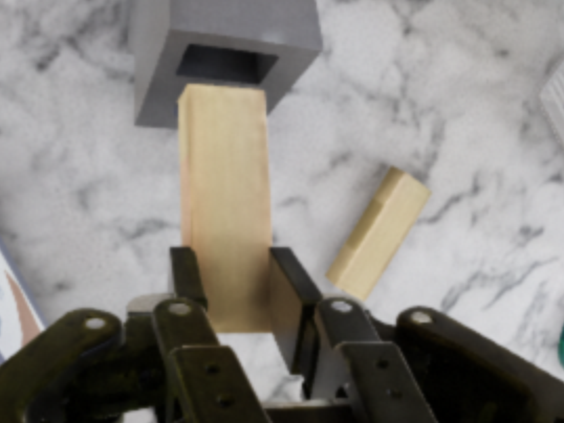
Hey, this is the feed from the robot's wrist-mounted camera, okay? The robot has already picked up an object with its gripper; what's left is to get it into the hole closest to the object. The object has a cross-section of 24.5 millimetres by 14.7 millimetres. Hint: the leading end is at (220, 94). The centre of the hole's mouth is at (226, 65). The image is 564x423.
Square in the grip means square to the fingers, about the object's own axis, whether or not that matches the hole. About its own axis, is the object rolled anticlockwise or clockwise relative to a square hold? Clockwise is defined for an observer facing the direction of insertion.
clockwise

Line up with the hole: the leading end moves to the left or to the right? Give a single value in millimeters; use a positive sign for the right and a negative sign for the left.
2

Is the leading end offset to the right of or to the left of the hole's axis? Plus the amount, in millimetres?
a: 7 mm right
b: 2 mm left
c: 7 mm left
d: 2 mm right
b

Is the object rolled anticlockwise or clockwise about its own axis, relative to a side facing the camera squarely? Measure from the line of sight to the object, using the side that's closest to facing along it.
clockwise

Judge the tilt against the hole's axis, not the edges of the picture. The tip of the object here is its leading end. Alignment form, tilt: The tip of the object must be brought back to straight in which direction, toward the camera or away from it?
The tip must be brought back 7° away from the camera.

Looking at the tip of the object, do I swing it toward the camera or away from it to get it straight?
Away
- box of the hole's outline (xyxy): [174, 43, 280, 85]
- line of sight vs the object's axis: 68°

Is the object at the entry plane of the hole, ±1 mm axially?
no
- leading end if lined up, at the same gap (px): (228, 94)
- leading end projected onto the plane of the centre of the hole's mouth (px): (218, 65)
